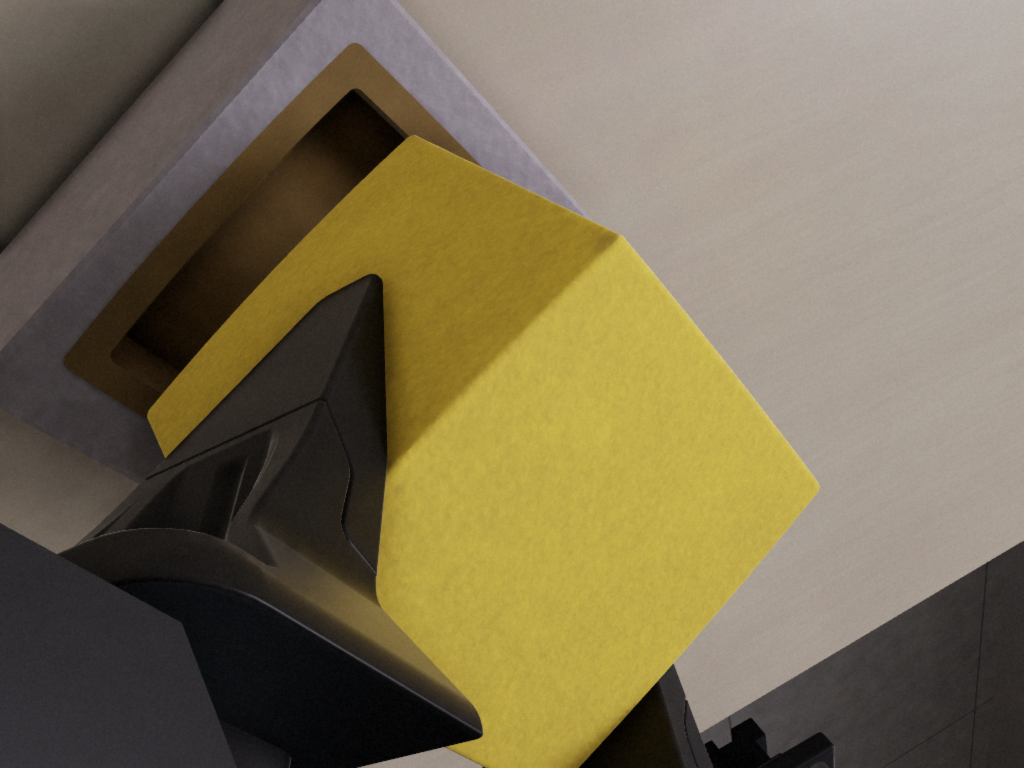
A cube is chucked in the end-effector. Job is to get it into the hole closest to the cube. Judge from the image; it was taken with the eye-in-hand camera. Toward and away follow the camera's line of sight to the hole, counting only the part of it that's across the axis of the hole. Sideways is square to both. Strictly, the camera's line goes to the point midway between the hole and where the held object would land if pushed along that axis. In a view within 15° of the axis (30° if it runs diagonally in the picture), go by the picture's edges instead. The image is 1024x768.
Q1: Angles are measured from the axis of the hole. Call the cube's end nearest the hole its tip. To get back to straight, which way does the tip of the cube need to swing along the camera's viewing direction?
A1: Toward the camera
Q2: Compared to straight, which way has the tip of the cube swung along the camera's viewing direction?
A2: Away from the camera
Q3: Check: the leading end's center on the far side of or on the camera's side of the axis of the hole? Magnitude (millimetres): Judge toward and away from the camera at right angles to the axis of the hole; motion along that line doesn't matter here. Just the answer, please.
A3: 4.1 mm to the far side
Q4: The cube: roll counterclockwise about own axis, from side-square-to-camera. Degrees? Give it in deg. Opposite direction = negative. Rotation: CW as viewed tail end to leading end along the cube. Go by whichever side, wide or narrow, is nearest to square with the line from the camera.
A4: 2.5
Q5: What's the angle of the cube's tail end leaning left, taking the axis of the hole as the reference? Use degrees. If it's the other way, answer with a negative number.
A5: -4.7
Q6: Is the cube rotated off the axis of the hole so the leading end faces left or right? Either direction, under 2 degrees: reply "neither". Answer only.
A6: Left
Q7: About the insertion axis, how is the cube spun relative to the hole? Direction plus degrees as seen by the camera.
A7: CW 3.4°
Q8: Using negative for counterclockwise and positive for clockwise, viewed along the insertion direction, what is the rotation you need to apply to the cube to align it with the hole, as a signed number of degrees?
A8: -3.4°
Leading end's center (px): (400, 379)
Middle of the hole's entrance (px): (358, 324)
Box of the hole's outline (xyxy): [100, 77, 571, 519]
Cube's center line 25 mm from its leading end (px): (463, 441)
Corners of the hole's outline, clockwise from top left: (352, 77), (571, 297), (364, 519), (100, 357)
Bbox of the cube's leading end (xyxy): [134, 122, 609, 589]
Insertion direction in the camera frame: [-0.42, -0.45, 0.78]
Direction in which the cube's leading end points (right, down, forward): [-0.48, -0.38, 0.79]
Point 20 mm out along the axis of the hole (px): (394, 372)
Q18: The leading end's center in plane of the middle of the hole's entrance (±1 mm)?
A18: No
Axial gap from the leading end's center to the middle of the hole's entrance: 16.7 mm
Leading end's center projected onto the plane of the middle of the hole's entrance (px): (370, 339)
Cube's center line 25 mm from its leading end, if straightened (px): (455, 453)
